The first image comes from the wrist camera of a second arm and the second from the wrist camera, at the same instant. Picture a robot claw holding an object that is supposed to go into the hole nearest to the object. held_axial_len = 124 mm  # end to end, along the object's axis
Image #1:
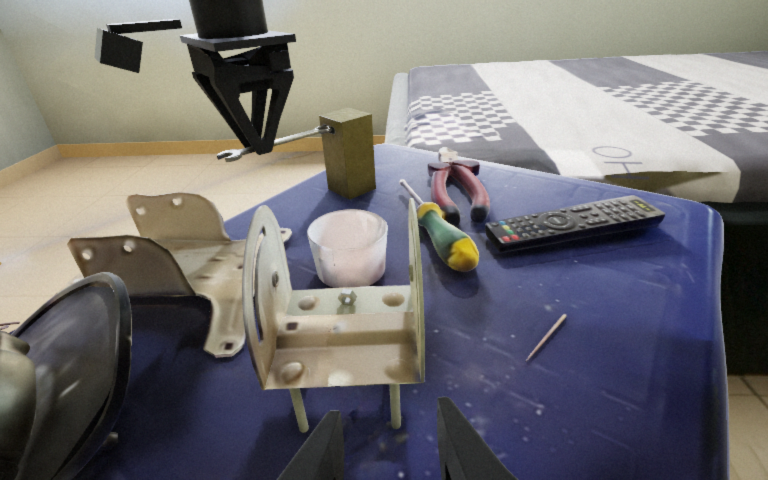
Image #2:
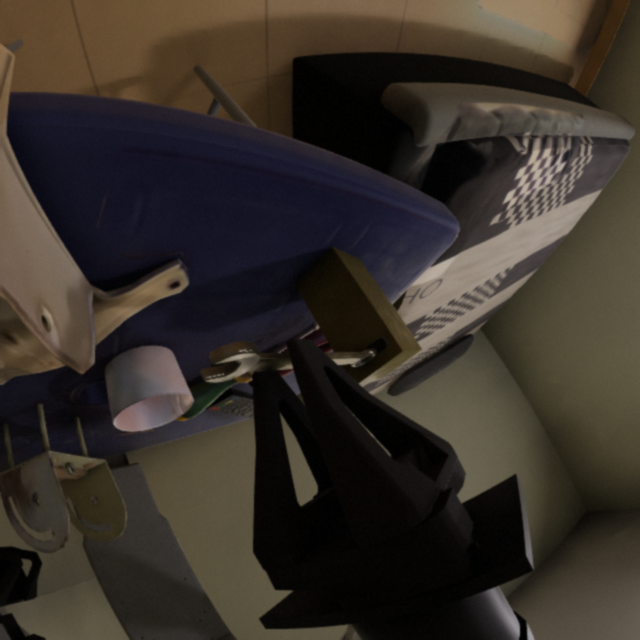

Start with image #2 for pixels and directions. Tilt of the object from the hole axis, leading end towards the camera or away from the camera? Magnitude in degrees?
away, 1°
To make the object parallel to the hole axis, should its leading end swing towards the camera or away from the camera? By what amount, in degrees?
towards, 1°
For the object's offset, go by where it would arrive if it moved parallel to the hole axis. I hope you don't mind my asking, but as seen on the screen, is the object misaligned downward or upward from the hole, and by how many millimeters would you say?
Downward, 4.2 mm
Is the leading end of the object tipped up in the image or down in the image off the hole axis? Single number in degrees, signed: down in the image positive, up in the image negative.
1
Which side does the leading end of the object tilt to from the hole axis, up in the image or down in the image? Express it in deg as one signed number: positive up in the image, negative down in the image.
-1
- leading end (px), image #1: (330,127)
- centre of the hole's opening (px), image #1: (328,129)
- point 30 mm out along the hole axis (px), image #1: (305,135)
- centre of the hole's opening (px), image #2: (372,350)
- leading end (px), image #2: (369,357)
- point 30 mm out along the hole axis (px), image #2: (348,351)
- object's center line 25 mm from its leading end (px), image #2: (351,358)
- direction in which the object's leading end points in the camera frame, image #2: [0.56, 0.07, 0.83]
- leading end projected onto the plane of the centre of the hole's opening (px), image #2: (370,357)
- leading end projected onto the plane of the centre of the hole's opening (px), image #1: (330,127)
